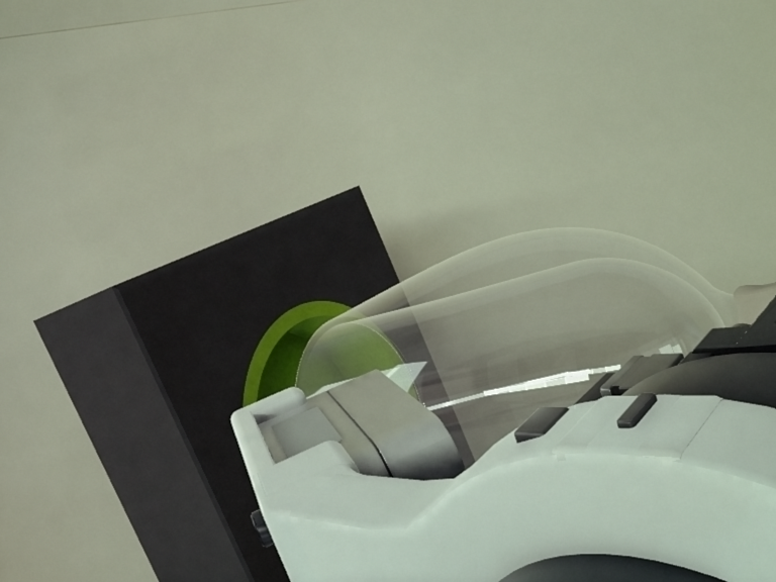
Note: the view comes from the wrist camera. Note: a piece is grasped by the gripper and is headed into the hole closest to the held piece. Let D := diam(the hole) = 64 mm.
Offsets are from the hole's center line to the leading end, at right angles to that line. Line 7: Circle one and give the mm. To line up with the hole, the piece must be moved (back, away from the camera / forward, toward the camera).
Back, away from the camera, 8.1 mm
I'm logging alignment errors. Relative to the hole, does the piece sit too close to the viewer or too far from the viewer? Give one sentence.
It sits too close to the viewer.
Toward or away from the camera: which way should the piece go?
Away from the camera
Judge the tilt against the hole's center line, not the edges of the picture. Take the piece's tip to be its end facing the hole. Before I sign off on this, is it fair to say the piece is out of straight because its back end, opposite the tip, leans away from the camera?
Yes
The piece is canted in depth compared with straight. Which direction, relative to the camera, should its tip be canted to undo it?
Away from the camera
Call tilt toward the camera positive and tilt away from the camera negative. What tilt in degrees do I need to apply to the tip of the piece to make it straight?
-5°
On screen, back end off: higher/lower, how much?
Higher, 2°
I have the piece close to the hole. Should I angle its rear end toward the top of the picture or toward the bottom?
Bottom
